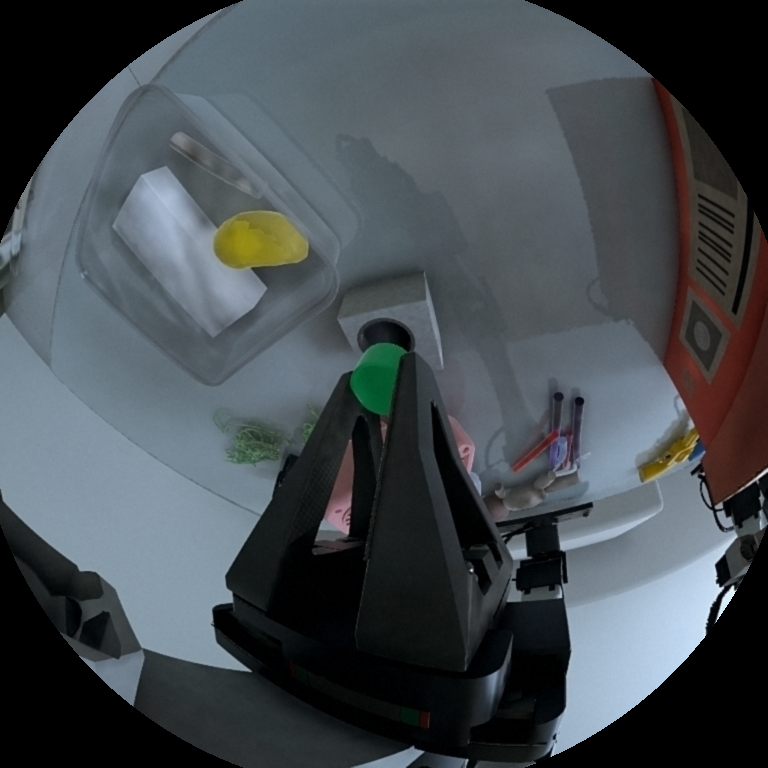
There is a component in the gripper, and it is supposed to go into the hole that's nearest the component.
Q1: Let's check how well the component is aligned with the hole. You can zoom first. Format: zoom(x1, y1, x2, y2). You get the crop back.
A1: zoom(280, 220, 490, 430)
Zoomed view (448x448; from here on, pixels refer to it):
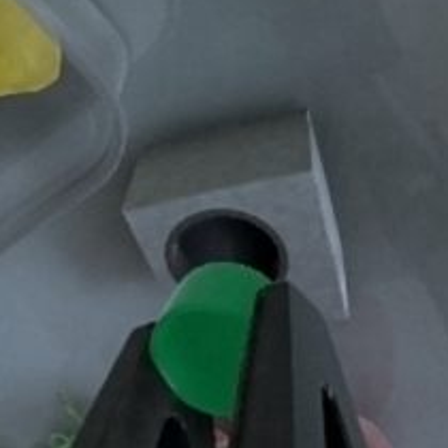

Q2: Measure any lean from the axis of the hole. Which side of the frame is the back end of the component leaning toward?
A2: Left

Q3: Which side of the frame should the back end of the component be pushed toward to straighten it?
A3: Right

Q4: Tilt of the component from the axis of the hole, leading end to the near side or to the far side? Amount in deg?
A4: 10 degrees to the far side

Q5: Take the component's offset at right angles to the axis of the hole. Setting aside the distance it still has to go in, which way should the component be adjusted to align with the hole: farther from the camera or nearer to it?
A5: Farther

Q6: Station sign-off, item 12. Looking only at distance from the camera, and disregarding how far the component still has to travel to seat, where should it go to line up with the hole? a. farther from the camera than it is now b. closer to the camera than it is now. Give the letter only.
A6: a
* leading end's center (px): [233, 319]
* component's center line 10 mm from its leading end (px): [217, 356]
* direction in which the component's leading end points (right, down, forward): [0.26, -0.61, 0.75]
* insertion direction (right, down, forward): [0.07, -0.76, 0.65]
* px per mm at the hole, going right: 4.7

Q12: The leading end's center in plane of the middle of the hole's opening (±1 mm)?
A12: no
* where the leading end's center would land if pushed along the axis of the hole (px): [241, 218]
